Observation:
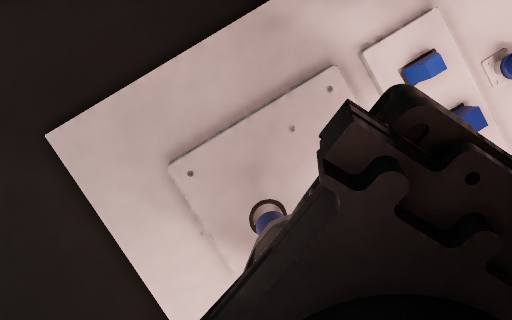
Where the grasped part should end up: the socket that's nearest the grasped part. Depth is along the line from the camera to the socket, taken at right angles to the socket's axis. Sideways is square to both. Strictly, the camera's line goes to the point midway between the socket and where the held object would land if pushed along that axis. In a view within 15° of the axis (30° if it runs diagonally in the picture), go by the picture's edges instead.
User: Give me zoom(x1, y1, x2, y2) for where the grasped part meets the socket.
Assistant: zoom(210, 150, 310, 250)
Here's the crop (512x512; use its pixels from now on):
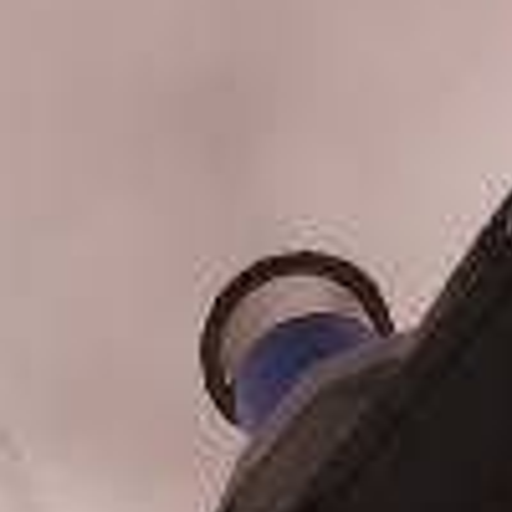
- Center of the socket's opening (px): (298, 350)
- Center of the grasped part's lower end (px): (317, 391)
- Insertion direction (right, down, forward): [-0.10, -0.12, 0.99]
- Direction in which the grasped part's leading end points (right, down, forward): [-0.12, -0.18, 0.98]
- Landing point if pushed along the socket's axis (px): (279, 316)
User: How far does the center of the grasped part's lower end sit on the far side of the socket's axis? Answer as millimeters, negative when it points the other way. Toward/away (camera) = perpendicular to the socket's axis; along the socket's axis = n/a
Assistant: -4.5
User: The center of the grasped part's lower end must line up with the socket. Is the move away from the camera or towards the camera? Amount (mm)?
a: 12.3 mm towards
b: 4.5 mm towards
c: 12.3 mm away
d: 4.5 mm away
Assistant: d
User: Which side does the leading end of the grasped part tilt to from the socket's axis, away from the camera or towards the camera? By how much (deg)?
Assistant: Hard to tell from this view: somewhere between 8.0 deg towards and 23.0 deg away. A closer look or another angle would help.
